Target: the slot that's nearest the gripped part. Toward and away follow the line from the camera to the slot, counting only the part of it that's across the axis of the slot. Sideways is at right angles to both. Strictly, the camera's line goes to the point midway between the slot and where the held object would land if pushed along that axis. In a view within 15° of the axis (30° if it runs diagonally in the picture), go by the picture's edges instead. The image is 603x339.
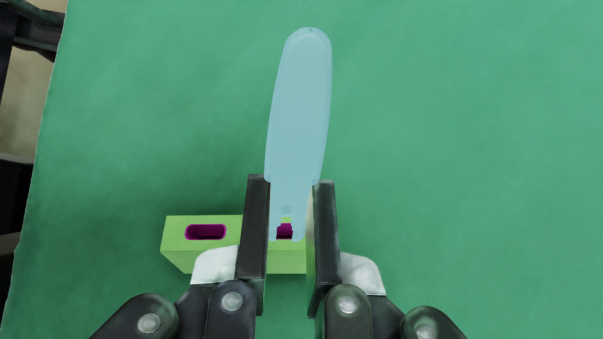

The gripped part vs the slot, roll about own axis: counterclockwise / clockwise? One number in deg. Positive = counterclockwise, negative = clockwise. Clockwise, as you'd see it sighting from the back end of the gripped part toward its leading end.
1
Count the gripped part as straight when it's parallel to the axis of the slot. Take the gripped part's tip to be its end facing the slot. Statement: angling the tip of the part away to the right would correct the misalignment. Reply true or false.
true
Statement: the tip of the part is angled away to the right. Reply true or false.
false
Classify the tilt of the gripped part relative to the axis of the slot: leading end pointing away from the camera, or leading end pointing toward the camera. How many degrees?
away, 5 deg
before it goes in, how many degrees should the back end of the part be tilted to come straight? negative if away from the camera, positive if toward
-5°
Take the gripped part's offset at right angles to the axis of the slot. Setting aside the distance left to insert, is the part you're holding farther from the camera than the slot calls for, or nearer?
Nearer
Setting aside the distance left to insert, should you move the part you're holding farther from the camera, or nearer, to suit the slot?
Farther
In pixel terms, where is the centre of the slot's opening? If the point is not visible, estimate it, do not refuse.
(283, 231)
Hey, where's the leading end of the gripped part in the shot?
(284, 234)
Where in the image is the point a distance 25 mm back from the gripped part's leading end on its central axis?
(287, 211)
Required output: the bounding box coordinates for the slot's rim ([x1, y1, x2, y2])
[263, 223, 303, 238]
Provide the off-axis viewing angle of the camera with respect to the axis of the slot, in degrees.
23 deg
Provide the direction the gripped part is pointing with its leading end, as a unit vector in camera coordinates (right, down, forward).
[-0.08, 0.47, 0.88]
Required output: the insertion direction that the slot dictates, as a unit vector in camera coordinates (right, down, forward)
[0.10, 0.49, 0.87]
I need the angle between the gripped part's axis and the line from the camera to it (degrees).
20 deg
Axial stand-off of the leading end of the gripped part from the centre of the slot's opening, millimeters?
20 mm
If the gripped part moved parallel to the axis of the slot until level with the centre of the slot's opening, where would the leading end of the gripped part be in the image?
(289, 250)
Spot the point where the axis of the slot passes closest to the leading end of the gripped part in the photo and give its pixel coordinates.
(277, 214)
